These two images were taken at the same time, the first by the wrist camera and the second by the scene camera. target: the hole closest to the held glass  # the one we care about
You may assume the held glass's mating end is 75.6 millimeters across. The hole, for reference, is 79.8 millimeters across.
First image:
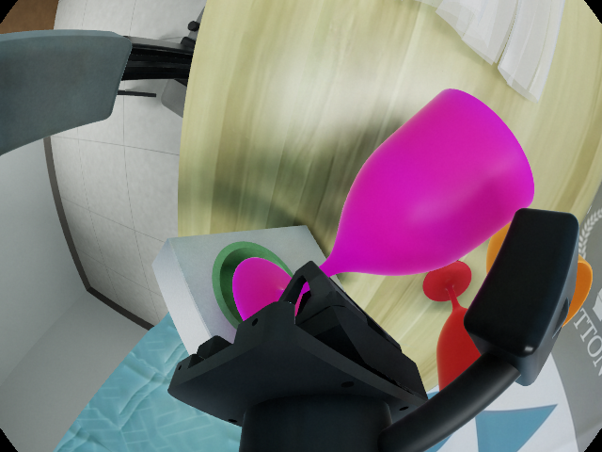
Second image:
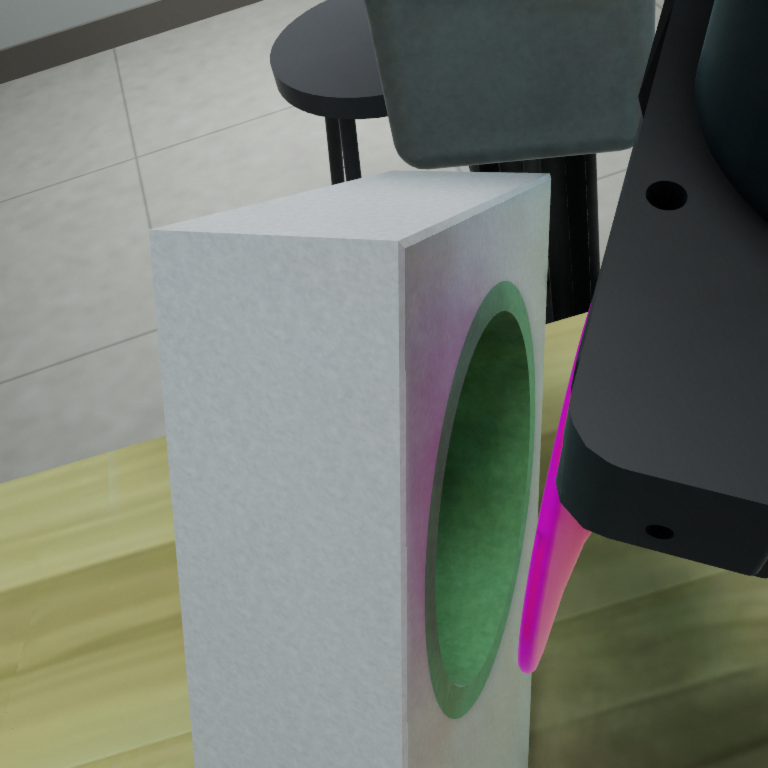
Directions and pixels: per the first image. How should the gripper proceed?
Swing the held glass's back end 7.0 degrees nearer to the camera, pivoting on its leading end. Shift the held glass 1.33 cm toward the top of the picture and 1.55 cm further from the camera. Then guide it straight in.
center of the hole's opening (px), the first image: [263, 290]
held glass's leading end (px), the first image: [275, 303]
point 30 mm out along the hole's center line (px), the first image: [287, 273]
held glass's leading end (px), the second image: [563, 471]
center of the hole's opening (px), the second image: [490, 496]
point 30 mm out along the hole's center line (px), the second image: [633, 515]
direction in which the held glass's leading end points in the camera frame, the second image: [-0.94, -0.20, 0.27]
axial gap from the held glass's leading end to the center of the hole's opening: 1.77 cm
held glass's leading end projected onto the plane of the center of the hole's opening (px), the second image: [473, 460]
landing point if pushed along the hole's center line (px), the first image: [260, 312]
